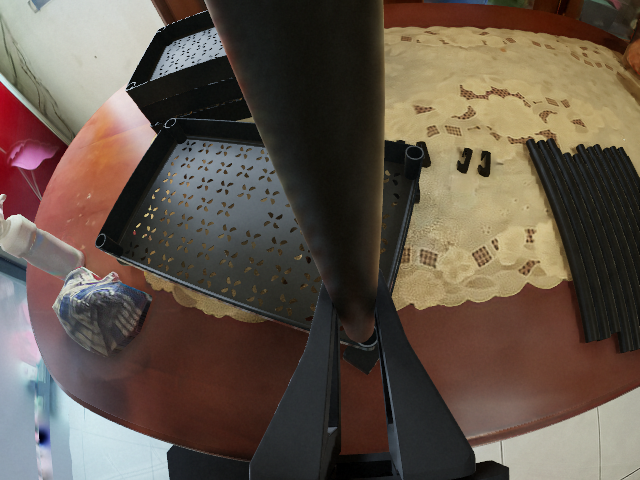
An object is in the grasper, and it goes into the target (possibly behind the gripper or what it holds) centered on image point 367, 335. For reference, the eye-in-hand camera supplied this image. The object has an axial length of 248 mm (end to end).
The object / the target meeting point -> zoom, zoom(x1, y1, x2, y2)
zoom(310, 290, 410, 390)
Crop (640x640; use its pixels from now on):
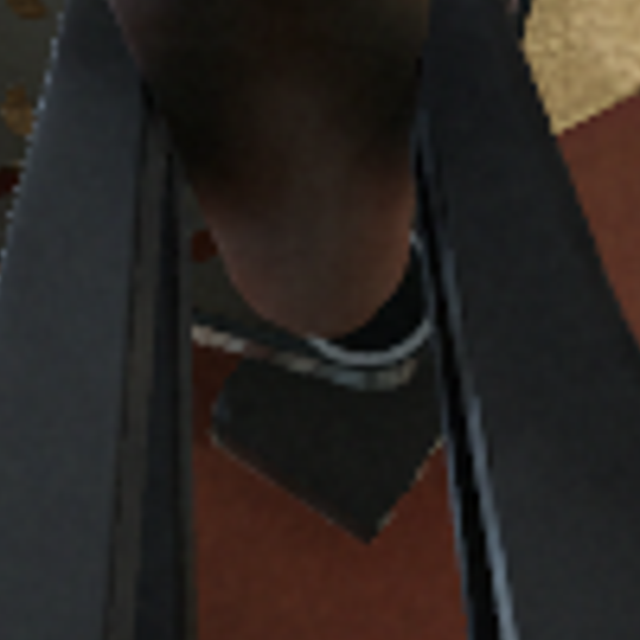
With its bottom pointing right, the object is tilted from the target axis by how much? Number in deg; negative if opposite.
-1
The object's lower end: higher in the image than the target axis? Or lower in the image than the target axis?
lower
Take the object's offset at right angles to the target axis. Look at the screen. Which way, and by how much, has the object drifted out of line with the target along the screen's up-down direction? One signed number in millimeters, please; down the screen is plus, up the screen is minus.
+2.1 mm
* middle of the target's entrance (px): (367, 290)
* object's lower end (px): (322, 271)
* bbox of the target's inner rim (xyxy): [305, 230, 429, 351]
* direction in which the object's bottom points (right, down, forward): [0.14, 0.42, 0.89]
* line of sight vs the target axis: 8°
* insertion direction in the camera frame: [0.15, 0.42, 0.89]
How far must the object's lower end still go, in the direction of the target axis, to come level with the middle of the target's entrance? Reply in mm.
Unclear when looking along the axis: about 11 to 36 mm. A look from the side would settle it.
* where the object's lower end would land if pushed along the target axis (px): (331, 310)
